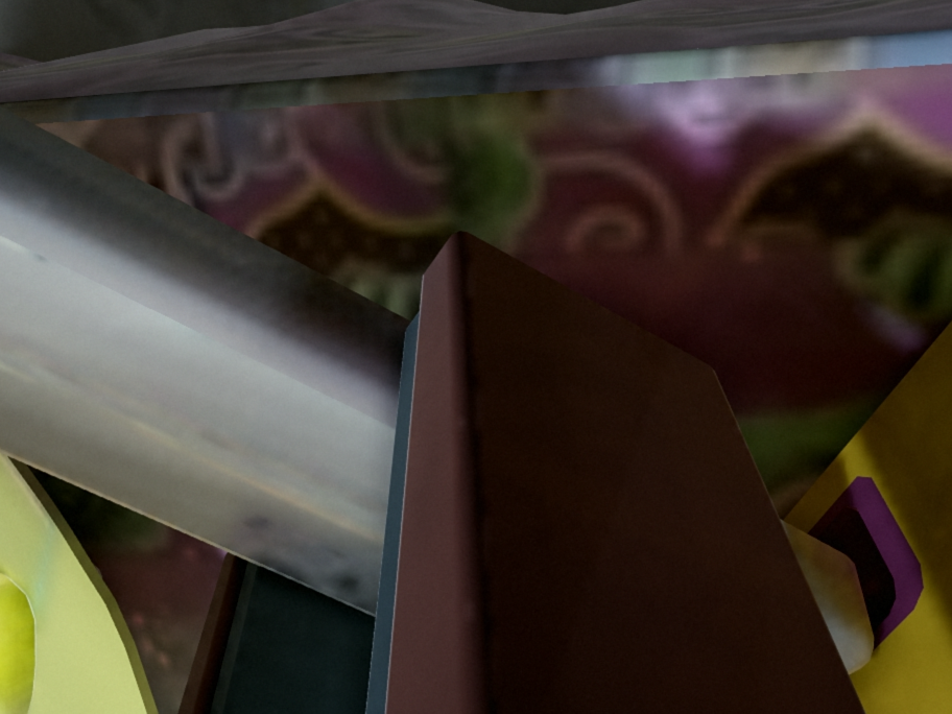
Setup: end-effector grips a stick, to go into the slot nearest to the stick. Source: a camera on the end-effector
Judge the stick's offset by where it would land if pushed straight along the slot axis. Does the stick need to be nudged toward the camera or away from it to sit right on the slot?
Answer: Away from it
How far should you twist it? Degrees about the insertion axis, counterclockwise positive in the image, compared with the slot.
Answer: +9
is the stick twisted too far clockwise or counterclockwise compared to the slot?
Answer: clockwise
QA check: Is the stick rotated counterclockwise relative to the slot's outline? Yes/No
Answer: No
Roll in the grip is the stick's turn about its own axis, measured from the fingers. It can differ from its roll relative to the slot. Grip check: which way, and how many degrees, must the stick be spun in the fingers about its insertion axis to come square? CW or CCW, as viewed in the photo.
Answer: CCW 5°
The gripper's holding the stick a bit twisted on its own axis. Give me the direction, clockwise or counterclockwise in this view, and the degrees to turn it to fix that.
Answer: Counterclockwise, 5°
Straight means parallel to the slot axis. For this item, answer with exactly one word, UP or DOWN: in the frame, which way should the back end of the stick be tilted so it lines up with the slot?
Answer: DOWN
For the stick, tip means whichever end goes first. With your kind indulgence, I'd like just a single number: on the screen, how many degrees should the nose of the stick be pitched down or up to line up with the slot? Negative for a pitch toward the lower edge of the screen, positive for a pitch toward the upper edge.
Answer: +6°
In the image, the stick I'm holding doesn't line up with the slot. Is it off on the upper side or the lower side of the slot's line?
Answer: lower
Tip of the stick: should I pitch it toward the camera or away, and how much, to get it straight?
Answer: Toward, 2°
